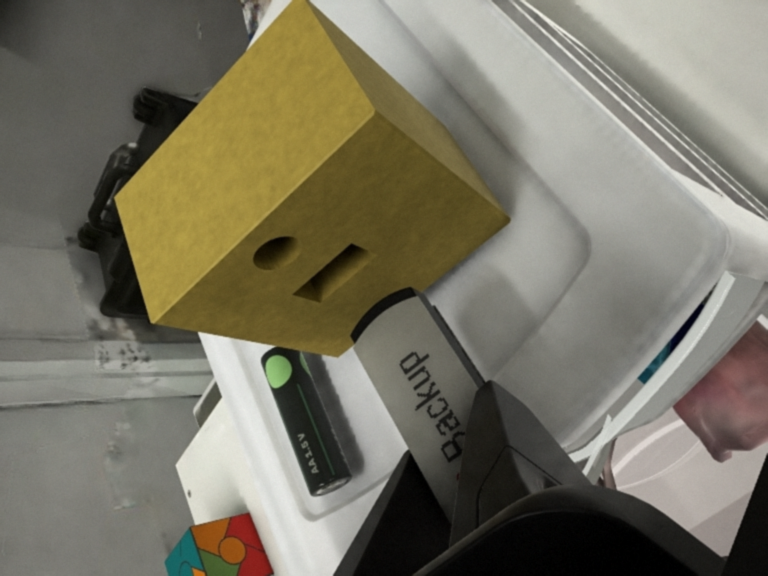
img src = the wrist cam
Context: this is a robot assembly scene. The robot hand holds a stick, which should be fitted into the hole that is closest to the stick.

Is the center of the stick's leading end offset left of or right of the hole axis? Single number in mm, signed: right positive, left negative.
6.5
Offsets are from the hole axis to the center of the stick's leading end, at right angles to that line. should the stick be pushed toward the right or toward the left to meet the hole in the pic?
toward the left
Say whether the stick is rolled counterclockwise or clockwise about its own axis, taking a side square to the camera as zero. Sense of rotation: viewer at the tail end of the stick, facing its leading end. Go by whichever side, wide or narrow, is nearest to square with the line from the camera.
Counterclockwise
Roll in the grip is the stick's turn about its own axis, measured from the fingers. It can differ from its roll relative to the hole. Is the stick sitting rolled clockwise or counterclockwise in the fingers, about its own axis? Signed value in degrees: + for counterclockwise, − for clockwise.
-14
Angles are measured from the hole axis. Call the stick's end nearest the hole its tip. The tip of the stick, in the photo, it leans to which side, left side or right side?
left
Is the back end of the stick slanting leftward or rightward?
It slants rightward.
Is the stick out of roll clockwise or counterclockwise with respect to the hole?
Clockwise
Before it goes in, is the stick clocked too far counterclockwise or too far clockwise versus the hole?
clockwise
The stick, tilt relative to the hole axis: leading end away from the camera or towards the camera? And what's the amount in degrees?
0 degrees
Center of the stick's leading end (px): (383,307)
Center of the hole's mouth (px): (335,274)
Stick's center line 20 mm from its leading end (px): (426,378)
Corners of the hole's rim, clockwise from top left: (292,294), (351,243), (377,255), (320,303)
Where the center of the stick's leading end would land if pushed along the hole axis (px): (359,262)
